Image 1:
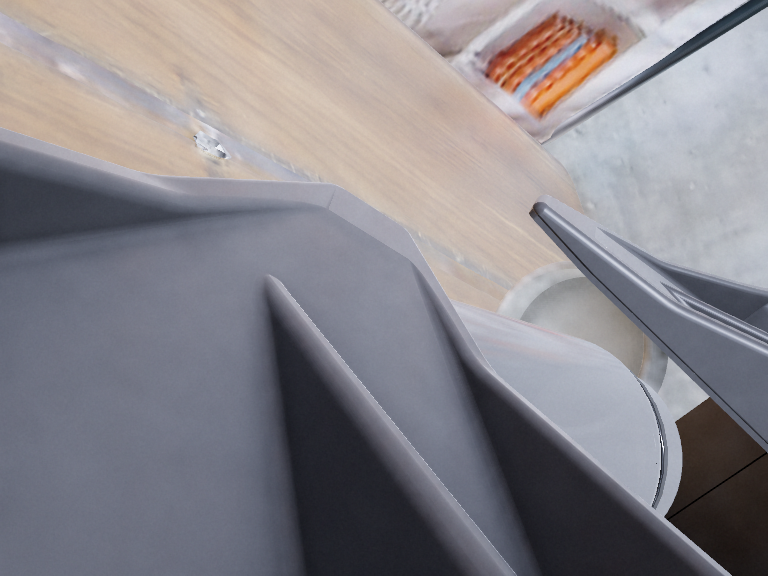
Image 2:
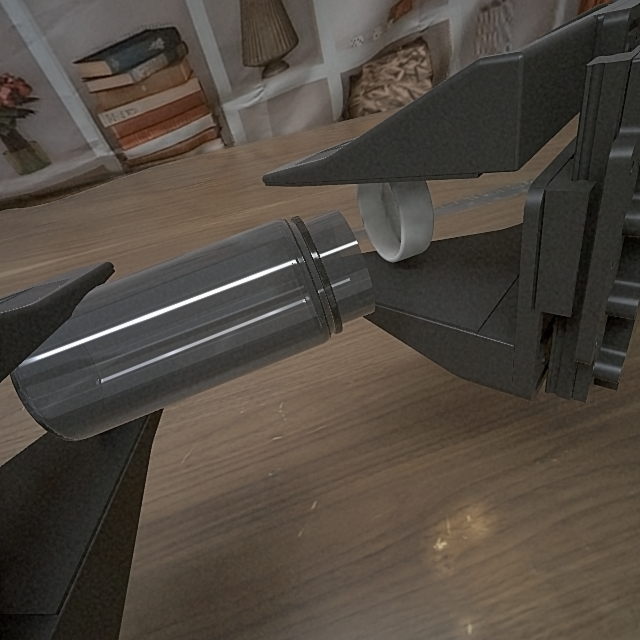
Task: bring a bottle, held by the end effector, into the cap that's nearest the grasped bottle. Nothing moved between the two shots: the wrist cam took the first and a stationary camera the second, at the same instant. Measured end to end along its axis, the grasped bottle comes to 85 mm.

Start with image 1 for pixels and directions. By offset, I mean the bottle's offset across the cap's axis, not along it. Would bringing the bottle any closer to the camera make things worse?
Yes

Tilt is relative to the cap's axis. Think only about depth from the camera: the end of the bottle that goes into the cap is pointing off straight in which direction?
Toward the camera

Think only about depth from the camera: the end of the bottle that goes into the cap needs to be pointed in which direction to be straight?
Away from the camera

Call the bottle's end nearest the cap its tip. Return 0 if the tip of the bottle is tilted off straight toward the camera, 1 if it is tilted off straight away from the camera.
0

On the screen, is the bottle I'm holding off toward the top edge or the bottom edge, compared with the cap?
bottom
